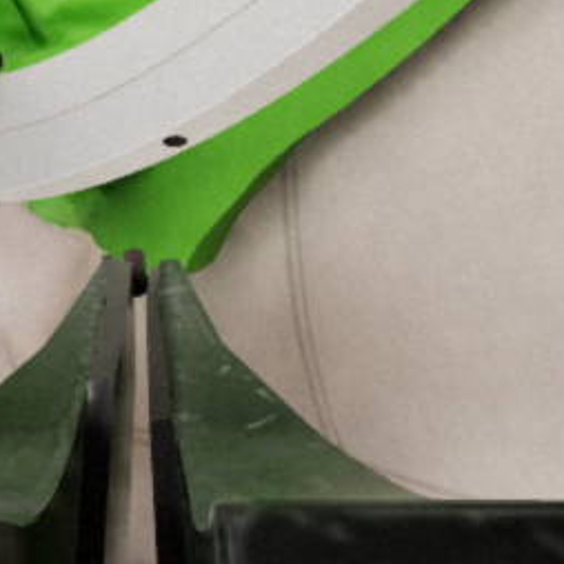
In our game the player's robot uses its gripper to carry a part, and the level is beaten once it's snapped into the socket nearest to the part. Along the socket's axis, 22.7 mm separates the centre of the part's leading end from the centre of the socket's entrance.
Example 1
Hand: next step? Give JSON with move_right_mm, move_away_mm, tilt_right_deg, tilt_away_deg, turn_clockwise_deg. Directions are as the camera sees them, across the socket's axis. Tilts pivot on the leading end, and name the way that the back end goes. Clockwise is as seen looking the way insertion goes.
{"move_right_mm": 7.6, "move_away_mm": 3.4, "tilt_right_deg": -2, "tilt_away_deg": 26, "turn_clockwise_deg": 0}
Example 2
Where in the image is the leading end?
(133, 257)
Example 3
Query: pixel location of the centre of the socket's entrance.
(175, 141)
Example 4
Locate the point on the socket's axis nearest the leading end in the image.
(179, 263)
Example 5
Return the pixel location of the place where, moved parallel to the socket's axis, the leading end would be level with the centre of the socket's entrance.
(131, 134)
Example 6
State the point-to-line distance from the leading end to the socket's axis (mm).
8.3 mm
